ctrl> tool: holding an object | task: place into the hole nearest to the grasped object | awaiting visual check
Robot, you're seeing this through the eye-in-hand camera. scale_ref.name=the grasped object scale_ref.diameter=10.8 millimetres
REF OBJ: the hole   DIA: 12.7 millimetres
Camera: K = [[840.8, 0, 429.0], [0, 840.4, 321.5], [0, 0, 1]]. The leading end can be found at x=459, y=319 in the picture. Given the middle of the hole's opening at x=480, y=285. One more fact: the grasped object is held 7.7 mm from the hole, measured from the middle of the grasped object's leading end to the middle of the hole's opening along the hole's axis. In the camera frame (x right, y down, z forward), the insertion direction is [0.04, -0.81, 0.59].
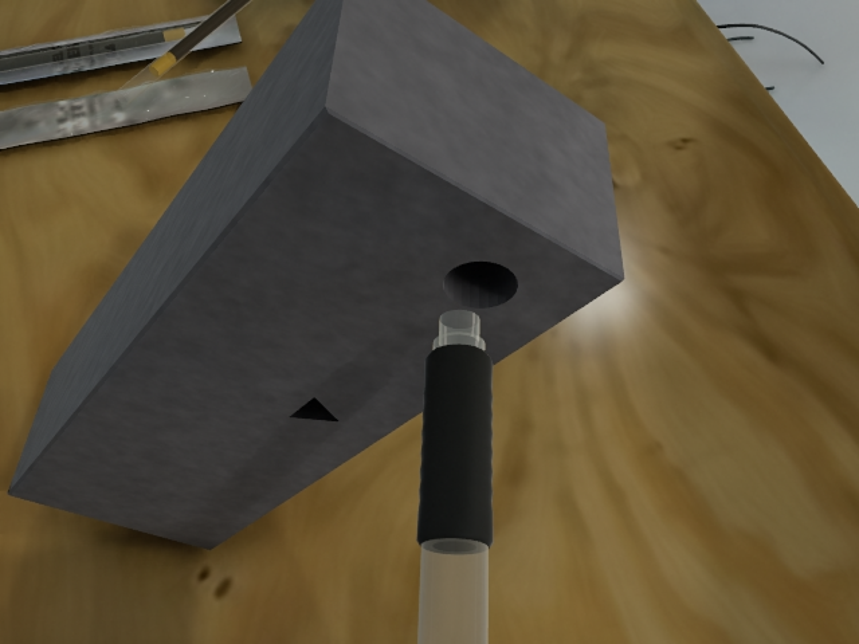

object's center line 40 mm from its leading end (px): x=454, y=568
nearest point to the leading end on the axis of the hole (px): x=480, y=322
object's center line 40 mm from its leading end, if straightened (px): x=454, y=556

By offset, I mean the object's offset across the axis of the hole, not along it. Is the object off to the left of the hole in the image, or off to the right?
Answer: It's off to the left.

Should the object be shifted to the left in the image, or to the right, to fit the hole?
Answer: It should be shifted to the right.

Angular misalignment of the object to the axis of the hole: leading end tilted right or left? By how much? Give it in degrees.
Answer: 0°

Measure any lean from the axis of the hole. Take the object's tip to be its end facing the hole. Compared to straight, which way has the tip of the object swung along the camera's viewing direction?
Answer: Toward the camera

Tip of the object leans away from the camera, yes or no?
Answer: No
